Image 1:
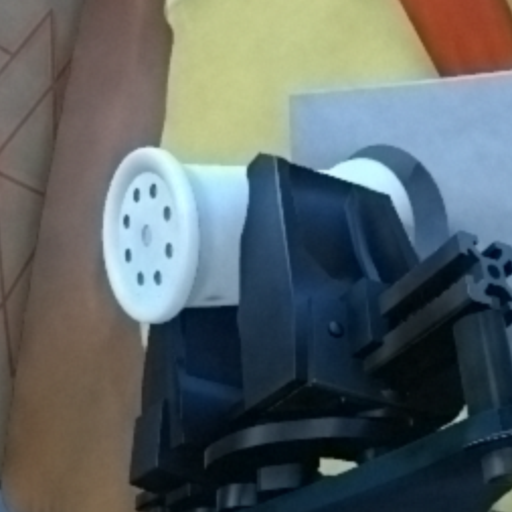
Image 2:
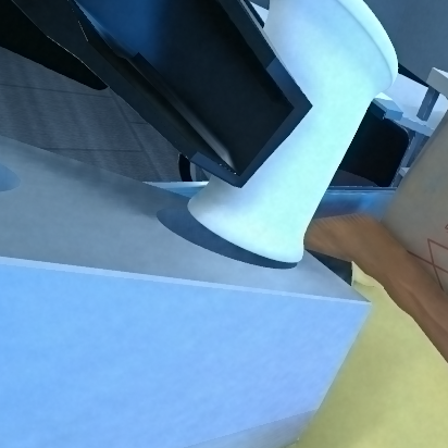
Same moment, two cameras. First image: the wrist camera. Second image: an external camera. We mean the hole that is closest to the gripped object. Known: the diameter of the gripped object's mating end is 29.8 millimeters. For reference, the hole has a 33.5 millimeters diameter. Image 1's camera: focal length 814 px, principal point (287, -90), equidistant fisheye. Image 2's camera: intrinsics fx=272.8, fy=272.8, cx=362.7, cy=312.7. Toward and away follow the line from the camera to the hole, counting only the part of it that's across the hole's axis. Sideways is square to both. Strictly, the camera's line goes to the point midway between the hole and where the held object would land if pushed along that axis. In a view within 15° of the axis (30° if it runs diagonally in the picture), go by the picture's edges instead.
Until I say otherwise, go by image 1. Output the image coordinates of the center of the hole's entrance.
(382, 226)

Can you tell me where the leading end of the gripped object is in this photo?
(361, 231)

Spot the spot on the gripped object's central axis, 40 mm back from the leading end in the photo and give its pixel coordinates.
(188, 235)

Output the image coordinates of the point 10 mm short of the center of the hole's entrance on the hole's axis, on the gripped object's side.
(347, 232)

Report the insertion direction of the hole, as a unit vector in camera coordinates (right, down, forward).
[0.76, 0.14, 0.63]

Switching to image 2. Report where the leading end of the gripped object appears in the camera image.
(250, 232)

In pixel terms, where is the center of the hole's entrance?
(235, 238)

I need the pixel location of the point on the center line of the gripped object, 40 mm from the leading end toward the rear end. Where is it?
(319, 73)

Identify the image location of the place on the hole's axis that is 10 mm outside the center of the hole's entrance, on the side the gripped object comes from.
(247, 201)

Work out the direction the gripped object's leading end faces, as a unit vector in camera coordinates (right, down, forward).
[-0.52, 0.79, 0.32]

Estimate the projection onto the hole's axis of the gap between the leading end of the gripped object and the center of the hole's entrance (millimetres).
2.4 mm

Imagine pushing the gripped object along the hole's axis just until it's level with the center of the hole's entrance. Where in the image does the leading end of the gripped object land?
(247, 240)

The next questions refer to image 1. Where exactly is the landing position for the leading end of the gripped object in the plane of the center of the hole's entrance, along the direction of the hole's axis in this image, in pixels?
(370, 229)

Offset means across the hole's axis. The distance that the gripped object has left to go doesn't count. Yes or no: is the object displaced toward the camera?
No

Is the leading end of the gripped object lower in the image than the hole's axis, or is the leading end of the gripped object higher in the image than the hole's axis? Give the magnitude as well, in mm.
lower, 0.1 mm

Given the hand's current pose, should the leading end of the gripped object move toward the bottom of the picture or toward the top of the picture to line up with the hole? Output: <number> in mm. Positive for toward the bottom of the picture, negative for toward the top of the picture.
-0.1

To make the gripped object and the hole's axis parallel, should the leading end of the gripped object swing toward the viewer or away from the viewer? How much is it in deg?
away, 2°

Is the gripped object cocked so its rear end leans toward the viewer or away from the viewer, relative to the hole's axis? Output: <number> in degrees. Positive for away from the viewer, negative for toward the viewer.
+2

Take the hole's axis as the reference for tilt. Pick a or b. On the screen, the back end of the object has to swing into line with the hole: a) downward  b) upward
a
